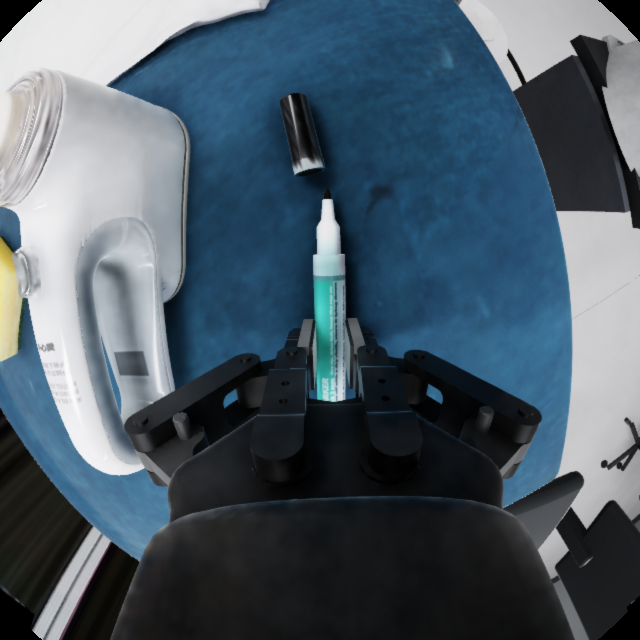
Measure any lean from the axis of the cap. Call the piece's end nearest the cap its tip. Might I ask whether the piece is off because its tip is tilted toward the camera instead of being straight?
No
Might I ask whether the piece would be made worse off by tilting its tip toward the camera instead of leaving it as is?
No
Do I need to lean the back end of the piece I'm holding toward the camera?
No.
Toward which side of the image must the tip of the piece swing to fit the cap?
Left
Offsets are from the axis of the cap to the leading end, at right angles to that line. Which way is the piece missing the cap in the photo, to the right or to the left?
It's missing it to the right.
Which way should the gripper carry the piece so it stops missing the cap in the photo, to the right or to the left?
It should carry it to the left.
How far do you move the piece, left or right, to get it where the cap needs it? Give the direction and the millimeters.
7 mm left
